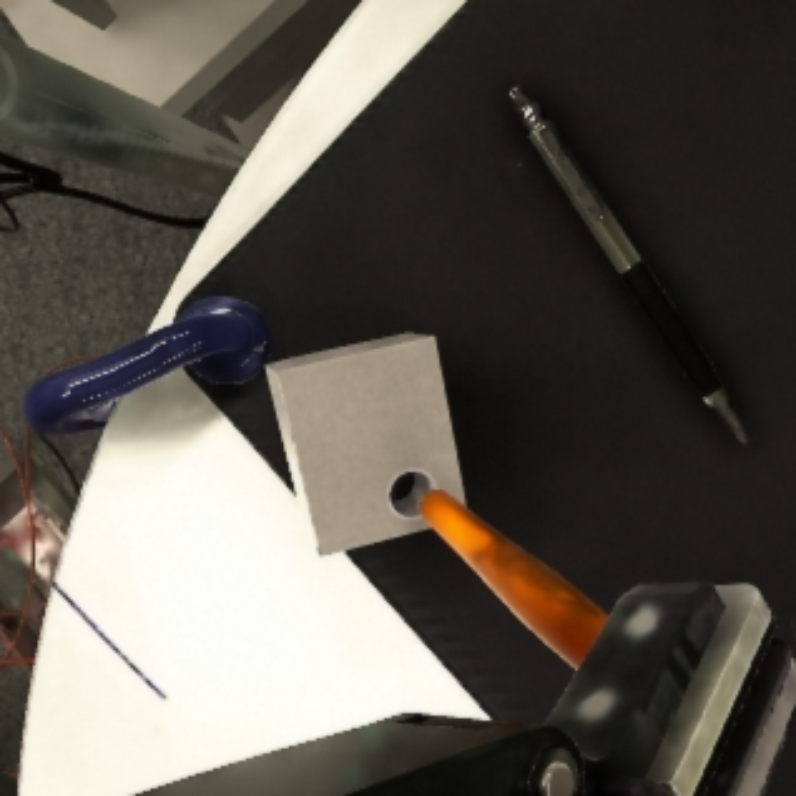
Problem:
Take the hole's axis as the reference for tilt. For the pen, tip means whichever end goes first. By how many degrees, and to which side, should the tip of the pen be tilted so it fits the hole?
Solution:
2° to the right

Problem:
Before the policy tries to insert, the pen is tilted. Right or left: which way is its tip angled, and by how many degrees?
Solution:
Left, 2 degrees

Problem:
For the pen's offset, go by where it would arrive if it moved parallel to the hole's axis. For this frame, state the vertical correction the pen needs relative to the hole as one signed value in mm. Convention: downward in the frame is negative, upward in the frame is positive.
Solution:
-2 mm

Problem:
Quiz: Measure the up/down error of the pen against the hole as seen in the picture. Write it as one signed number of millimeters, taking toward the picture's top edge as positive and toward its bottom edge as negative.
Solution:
+2 mm

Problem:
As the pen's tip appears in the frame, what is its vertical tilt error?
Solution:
Tip tilted up

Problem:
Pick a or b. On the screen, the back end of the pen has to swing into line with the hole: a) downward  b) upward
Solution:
b
